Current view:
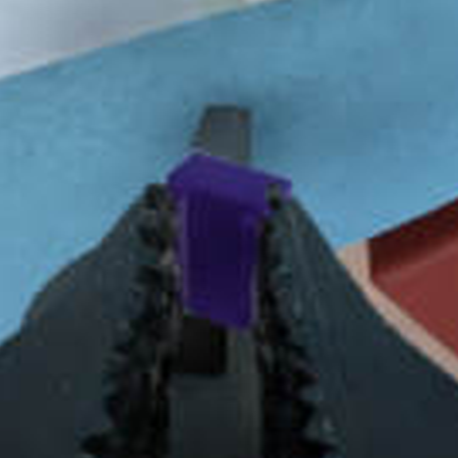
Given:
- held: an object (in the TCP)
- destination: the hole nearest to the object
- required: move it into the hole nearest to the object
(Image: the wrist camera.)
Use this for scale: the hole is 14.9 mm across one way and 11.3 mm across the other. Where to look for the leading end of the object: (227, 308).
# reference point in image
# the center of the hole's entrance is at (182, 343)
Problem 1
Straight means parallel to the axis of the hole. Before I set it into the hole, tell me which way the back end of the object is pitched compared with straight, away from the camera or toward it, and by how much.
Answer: Away from the camera by 5°

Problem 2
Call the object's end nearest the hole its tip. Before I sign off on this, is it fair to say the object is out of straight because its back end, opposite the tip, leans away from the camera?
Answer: Yes

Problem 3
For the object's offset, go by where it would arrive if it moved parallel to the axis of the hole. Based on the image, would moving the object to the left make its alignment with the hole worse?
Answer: No

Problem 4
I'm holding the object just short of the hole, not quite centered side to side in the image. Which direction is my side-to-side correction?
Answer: Leftward.

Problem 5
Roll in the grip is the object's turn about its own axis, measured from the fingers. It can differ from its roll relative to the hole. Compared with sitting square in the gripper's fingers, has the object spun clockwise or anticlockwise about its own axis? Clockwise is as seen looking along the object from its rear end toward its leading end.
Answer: Clockwise

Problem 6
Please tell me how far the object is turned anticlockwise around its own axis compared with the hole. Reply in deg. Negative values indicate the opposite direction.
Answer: -21

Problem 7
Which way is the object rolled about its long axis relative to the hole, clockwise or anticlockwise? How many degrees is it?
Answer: Clockwise, 21°

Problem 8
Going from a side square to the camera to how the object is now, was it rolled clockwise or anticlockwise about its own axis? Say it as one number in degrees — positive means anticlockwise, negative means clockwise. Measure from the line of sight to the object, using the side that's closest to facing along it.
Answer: -27

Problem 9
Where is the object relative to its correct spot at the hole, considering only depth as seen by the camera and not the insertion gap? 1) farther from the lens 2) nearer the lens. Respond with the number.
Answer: 2

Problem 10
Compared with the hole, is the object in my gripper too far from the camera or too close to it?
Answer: It's too close to the camera.
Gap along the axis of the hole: 12.7 mm
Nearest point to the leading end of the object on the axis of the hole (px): (179, 294)
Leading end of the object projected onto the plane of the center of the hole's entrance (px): (226, 356)
